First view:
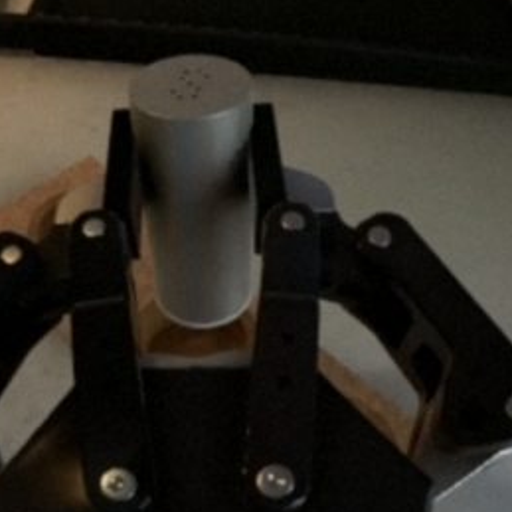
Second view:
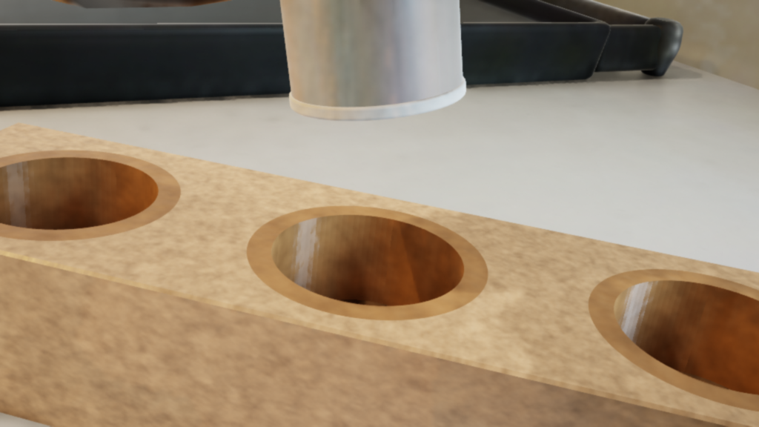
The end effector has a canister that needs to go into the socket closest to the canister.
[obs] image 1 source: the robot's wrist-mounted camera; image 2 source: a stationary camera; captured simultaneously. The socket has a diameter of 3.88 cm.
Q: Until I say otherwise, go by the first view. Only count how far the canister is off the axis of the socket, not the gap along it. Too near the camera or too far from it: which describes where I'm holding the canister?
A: Too far from it.

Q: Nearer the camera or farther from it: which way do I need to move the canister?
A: Nearer the camera.

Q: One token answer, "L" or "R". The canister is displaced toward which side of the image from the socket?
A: L

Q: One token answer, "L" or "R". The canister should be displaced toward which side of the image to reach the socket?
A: R

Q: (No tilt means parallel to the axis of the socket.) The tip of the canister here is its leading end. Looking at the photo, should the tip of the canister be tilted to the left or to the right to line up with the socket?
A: To the left.

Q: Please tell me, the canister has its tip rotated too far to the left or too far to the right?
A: Too far to the right.

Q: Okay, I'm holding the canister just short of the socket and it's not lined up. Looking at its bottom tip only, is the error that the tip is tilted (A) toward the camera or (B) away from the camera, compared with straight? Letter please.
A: A

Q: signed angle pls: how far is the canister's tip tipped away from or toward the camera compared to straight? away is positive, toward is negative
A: -7°

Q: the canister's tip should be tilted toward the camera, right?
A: no
